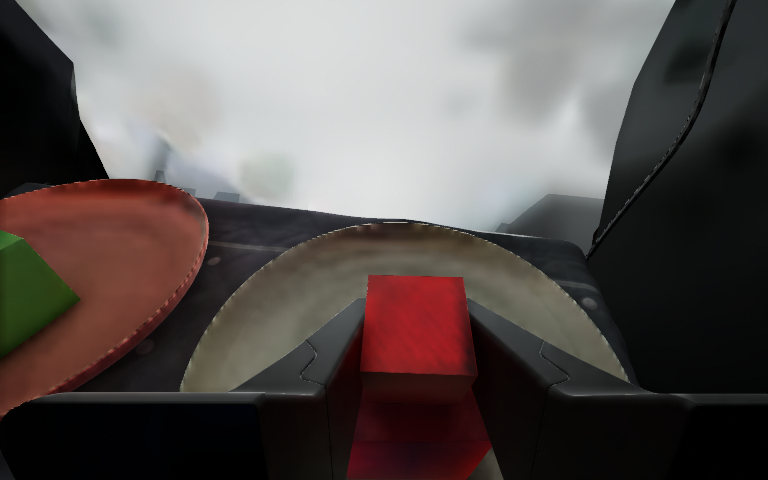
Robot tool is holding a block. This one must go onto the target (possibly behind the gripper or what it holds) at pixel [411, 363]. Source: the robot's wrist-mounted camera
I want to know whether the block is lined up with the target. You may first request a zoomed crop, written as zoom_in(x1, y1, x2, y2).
zoom_in(270, 140, 610, 480)
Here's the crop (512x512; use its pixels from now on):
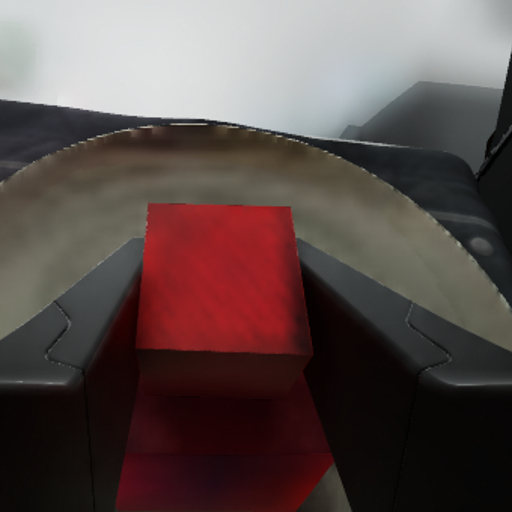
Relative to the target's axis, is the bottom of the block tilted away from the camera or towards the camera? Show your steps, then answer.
Bottom at [212, 328]
20 mm back along its center line: [218, 292]
If it were straight, that would be at [220, 282]
The difference has a component of 10.2 px towards the camera
At about 4.25 px/mm, that's 10.2 / 4.25 = 2.4 mm
Its rear end leans asin(2.4 / 20) = 7° that way, so its bottom points away from the camera
Answer: away
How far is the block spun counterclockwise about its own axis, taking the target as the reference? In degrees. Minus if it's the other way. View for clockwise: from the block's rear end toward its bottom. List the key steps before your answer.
Across its bottom, its midline runs from [149, 326] to [276, 331]
Matched to the target, that would run from [149, 329] to [276, 328]
So it's rolled about 2° clockwise
Answer: -2
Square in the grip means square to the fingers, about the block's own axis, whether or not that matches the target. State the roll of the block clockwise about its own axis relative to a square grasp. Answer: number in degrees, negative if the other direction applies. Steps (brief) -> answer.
Across its bottom, its midline runs from [149, 326] to [276, 331]
Square in the fingers, that would run from [149, 329] to [276, 328]
So it's rolled about 2° clockwise
Answer: 2
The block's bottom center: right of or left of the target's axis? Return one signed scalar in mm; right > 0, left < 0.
-0.3
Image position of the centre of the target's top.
[213, 336]
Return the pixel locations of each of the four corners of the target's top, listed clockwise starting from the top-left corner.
[119, 249], [294, 251], [343, 456], [98, 455]
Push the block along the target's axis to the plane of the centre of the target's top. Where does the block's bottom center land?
[211, 337]
